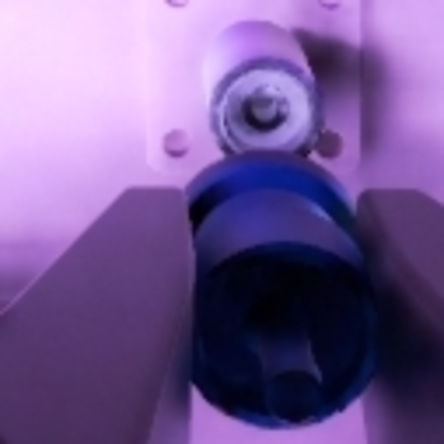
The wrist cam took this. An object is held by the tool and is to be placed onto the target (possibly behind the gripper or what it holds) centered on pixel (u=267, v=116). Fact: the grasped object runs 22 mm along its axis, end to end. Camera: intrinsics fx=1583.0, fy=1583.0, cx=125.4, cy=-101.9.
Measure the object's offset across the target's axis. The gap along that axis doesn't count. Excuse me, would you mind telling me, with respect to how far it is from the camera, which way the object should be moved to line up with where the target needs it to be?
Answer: Nearer the camera
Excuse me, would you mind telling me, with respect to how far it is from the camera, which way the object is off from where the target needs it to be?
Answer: Too far from the camera
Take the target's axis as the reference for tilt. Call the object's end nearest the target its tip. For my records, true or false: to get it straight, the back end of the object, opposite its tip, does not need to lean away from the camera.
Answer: True
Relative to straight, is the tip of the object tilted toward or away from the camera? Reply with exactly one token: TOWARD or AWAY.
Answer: TOWARD
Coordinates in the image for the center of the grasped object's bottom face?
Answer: (262, 238)
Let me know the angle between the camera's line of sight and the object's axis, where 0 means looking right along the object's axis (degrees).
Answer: 25°
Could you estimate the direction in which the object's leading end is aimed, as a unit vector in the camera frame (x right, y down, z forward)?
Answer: [0.00, -0.21, 0.98]
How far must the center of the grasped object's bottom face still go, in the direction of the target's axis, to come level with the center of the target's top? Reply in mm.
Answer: 2.5 mm
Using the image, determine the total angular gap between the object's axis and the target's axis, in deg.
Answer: 6°
